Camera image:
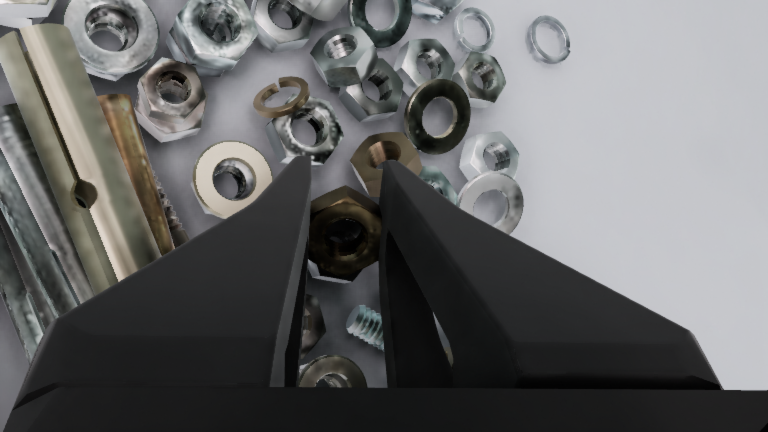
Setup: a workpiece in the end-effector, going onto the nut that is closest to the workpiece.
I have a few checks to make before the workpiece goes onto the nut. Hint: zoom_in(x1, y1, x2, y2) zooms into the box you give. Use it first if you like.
zoom_in(250, 130, 450, 330)
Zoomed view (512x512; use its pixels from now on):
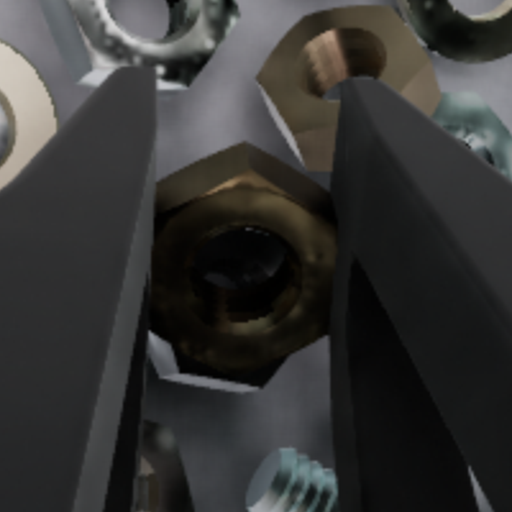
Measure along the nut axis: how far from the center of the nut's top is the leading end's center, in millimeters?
6 mm
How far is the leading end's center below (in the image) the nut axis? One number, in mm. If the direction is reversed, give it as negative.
-5
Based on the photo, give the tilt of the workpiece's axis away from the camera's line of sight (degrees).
24.1
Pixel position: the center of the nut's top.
[235, 304]
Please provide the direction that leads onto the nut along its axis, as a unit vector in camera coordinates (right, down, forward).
[-0.42, 0.16, 0.90]
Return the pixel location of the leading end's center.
[236, 240]
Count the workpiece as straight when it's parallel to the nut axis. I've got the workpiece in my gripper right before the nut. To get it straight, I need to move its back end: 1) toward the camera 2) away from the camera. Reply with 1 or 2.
2
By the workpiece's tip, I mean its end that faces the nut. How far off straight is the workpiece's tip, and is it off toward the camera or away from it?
28.1°, away from the camera
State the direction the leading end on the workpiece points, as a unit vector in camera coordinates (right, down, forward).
[-0.11, -0.39, 0.91]
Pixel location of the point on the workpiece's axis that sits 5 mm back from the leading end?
[240, 267]
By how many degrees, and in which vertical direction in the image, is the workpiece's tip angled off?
24.6° up
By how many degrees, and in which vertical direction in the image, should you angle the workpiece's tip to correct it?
24.6° down
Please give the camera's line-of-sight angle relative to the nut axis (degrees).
22.3
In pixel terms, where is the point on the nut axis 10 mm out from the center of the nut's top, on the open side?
[283, 289]
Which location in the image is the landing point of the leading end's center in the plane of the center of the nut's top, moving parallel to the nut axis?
[209, 251]
